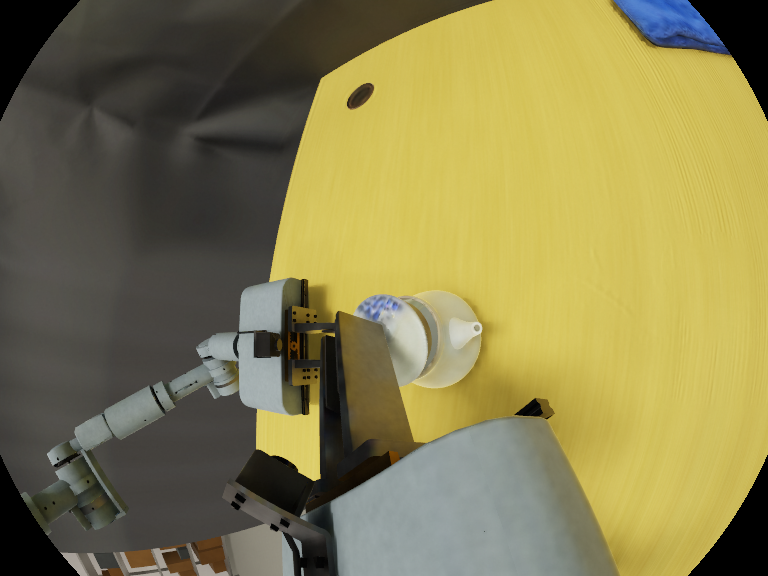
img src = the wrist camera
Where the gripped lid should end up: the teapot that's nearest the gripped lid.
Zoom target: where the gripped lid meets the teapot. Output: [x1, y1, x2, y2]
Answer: [340, 270, 490, 420]
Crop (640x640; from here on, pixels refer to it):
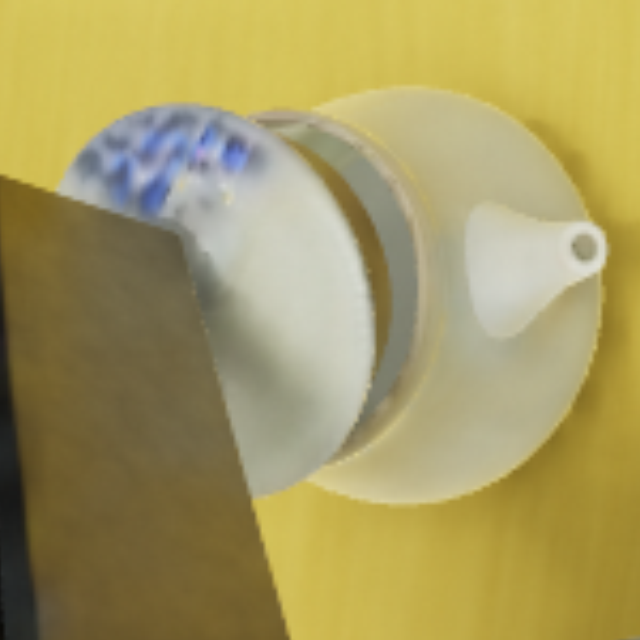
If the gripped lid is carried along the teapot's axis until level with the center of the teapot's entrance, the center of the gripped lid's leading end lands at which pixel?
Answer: (275, 286)
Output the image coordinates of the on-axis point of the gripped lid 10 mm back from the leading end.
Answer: (215, 298)
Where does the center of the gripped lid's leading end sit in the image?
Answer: (250, 285)
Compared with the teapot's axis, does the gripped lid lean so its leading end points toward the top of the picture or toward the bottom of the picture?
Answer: Up
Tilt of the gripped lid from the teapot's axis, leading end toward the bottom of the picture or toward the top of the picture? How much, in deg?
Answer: 13.8° up
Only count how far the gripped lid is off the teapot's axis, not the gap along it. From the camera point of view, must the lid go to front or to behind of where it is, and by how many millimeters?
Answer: To behind, 2.6 mm
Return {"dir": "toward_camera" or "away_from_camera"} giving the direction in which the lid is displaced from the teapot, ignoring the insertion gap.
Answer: {"dir": "toward_camera"}
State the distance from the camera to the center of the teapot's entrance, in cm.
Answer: 20.9 cm
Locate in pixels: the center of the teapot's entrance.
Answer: (262, 290)
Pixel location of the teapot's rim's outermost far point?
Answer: (129, 284)
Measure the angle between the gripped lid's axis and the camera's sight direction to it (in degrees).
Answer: 36.5
